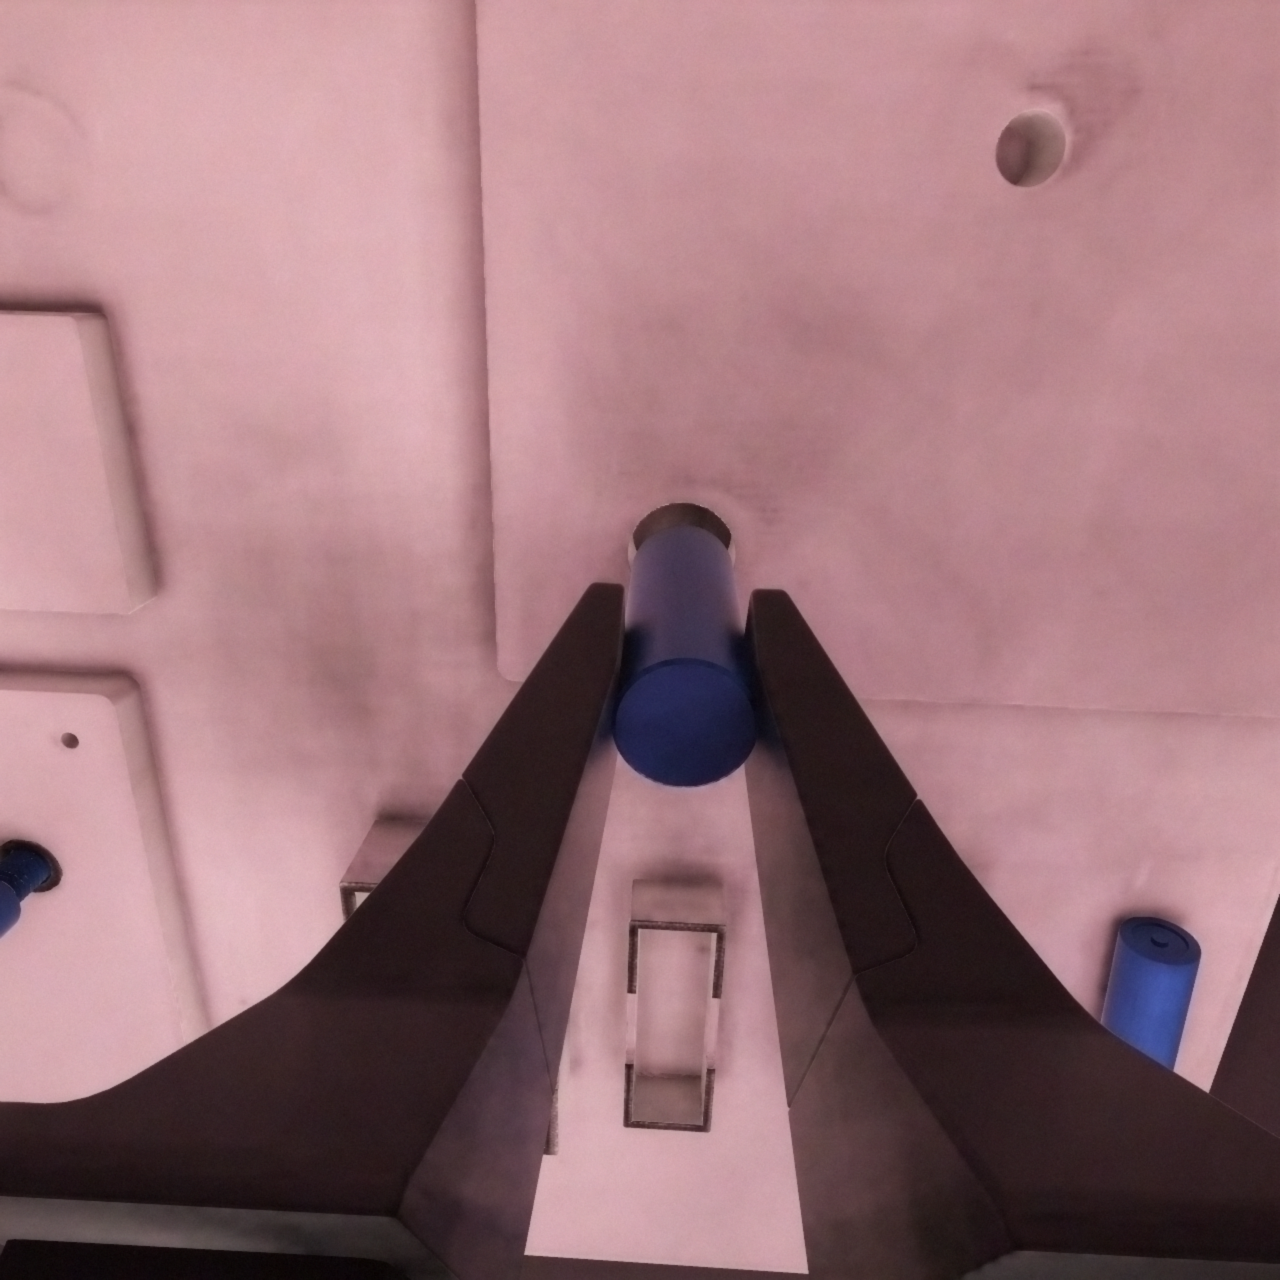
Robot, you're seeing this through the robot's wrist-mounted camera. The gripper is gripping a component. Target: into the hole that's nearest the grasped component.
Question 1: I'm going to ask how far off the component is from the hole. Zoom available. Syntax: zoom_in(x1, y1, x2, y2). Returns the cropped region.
zoom_in(520, 470, 880, 830)
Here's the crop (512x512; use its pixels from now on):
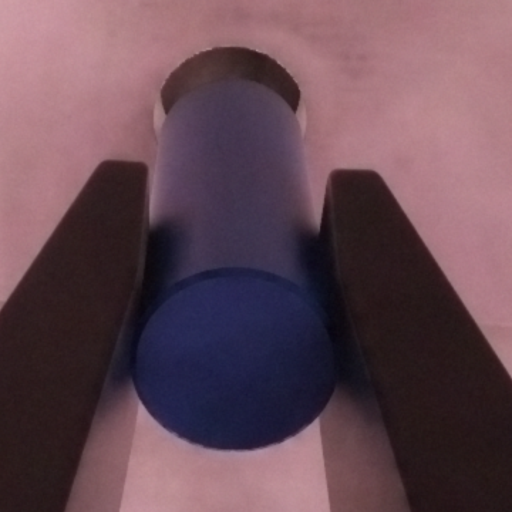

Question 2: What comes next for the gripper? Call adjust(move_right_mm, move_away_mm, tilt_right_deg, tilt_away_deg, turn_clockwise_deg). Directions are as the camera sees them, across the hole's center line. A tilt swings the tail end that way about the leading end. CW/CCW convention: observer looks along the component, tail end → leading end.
adjust(-0.1, -1.8, -1, -2, 0)

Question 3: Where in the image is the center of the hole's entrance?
(229, 122)

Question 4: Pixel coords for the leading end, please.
(230, 145)

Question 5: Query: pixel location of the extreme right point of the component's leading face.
(302, 146)

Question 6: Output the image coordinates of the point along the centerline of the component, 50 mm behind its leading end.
(234, 365)

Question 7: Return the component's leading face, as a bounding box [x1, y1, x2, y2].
[158, 76, 302, 212]

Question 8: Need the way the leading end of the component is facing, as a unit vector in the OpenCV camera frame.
[0.04, -0.40, 0.92]

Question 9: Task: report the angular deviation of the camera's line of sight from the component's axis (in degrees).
19 degrees

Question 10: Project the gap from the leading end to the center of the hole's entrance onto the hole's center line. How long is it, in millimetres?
3.3 mm

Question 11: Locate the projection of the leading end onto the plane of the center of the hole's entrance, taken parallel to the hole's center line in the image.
(230, 137)

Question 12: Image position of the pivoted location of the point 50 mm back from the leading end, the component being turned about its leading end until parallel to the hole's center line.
(228, 348)
